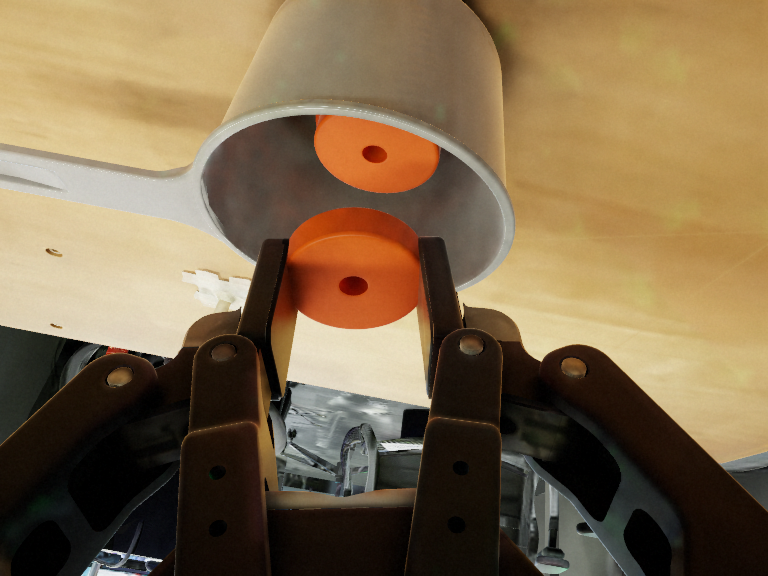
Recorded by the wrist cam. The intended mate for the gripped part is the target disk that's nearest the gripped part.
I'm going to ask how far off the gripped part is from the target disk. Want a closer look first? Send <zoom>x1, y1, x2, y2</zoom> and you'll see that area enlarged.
<zoom>220, 60, 530, 370</zoom>
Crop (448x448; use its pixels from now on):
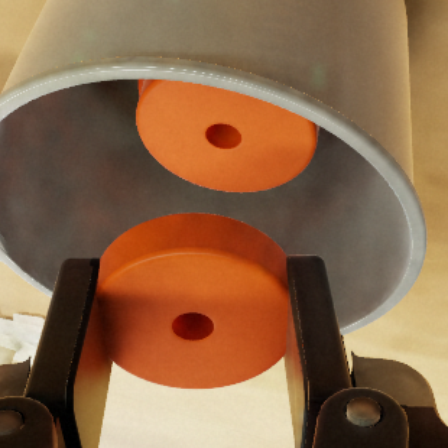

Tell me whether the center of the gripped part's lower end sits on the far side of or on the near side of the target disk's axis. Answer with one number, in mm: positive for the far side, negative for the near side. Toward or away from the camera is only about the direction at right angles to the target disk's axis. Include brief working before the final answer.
Leading end at [195, 287], target disk at [225, 136]
Gap along the axis ≈ 34.5 mm
Pushed straight on, it lands at [223, 144]
Its miss has a component of 8.3 px to the far side
Scale that way ≈ 3.31 px/mm
Offset = 8.3 / 3.31 = 2.5 mm
So: 2.5

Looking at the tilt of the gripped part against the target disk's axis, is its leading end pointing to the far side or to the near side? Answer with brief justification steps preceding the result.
Leading end at [195, 287]
10 mm back along its center line: [194, 328]
If it were straight, that would be at [186, 334]
The difference has a component of 6.4 px to the near side
At about 2.61 px/mm, that's 6.4 / 2.61 = 2.5 mm
Its rear end leans asin(2.5 / 10) = 14° that way, so its leading end points to the far side
So: Far side

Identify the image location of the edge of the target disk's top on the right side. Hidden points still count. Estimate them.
[315, 155]

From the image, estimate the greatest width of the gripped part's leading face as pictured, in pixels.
201

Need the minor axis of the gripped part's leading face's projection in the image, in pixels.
141

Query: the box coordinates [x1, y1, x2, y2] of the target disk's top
[135, 66, 317, 194]

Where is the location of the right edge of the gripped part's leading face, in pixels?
[293, 298]

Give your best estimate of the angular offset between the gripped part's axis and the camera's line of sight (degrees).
45
